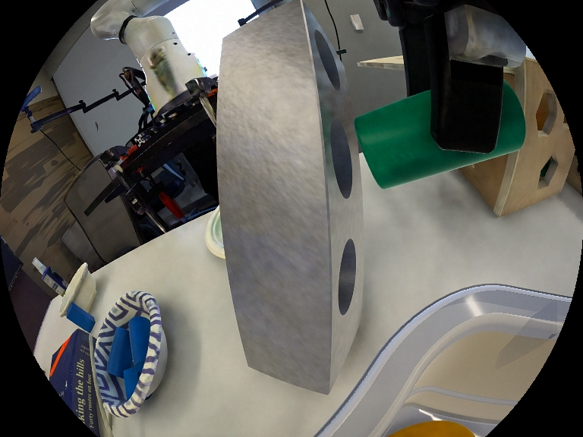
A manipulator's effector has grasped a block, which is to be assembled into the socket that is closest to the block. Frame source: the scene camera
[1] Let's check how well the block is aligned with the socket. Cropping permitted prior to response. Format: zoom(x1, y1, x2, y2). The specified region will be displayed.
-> zoom(300, 50, 480, 230)
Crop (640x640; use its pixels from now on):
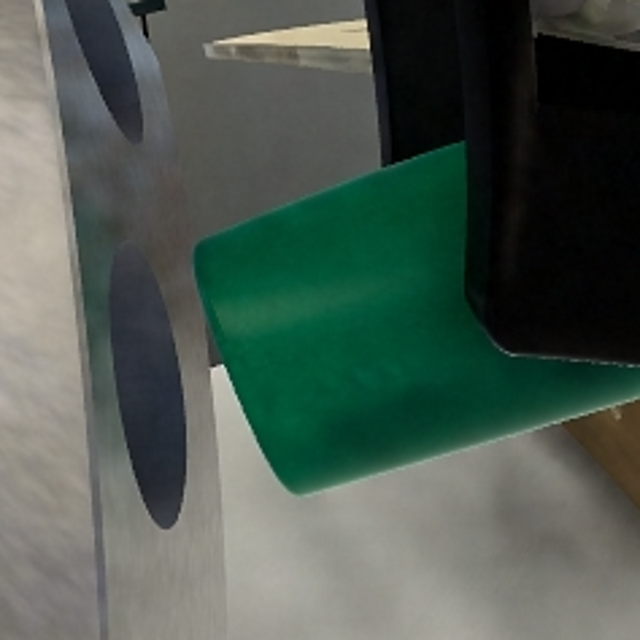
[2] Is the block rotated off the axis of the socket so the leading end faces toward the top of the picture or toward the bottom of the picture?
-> Down
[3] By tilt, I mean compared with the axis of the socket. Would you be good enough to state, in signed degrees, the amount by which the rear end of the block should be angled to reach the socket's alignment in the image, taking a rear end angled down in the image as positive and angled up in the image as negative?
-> +14.5°
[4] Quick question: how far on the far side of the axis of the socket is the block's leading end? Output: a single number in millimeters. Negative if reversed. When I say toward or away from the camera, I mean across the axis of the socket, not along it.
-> 2.2
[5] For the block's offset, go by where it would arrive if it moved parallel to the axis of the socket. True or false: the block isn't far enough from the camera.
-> False
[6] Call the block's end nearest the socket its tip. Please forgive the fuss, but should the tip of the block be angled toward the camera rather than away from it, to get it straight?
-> Yes
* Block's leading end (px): (249, 369)
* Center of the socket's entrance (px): (155, 384)
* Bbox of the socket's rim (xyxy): [109, 242, 186, 530]
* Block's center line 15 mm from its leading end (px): (376, 323)
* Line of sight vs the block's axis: 81.3°
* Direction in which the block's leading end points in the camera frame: [-0.78, 0.24, 0.59]
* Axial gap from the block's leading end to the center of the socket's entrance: 10.3 mm
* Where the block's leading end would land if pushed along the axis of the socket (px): (158, 378)
